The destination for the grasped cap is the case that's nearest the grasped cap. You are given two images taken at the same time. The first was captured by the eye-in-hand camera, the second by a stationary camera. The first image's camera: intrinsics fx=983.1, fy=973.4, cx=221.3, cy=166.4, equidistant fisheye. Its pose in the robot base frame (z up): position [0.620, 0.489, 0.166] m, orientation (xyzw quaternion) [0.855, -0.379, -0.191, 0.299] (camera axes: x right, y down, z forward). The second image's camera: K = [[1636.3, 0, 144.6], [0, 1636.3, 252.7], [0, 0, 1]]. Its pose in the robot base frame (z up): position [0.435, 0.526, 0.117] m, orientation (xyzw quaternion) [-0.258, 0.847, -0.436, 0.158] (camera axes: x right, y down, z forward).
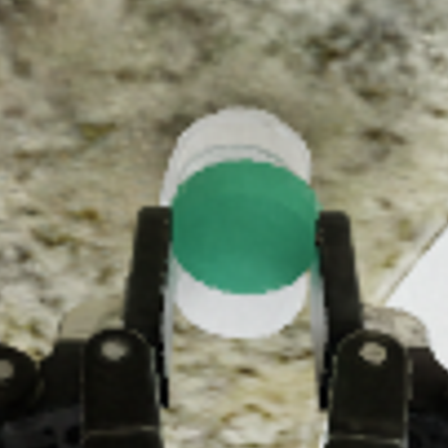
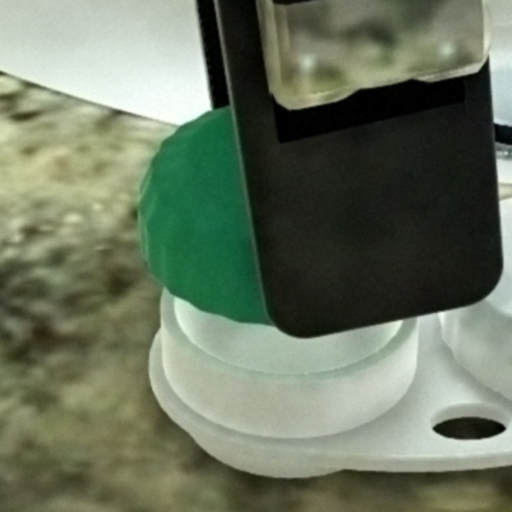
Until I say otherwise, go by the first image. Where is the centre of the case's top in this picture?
(239, 192)
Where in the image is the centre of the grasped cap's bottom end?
(246, 217)
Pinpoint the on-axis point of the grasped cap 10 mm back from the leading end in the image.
(243, 251)
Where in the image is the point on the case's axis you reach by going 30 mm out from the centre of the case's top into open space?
(225, 298)
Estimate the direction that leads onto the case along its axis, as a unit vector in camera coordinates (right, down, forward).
[0.10, -0.66, 0.75]
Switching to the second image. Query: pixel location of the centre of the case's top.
(288, 300)
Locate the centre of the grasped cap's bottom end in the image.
(295, 237)
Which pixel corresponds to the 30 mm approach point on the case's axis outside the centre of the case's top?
(291, 42)
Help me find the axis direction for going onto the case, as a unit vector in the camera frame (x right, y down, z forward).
[0.04, 0.82, 0.57]
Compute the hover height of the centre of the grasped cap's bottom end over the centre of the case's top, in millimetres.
6 mm
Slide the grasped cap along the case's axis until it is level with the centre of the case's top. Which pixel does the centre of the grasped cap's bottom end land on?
(294, 287)
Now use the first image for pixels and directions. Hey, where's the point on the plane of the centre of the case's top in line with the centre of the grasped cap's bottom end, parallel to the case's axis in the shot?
(248, 196)
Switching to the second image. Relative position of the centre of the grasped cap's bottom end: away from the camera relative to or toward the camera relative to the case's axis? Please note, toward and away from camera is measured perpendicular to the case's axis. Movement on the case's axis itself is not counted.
Away
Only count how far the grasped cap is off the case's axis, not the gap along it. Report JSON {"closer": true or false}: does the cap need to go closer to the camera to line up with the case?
{"closer": true}
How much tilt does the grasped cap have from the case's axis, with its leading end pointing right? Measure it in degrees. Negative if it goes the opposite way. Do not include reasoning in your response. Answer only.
+1
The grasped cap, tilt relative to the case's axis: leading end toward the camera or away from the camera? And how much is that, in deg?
Toward, 1°
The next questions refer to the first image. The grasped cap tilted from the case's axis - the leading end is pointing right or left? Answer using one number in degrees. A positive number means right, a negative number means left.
-1
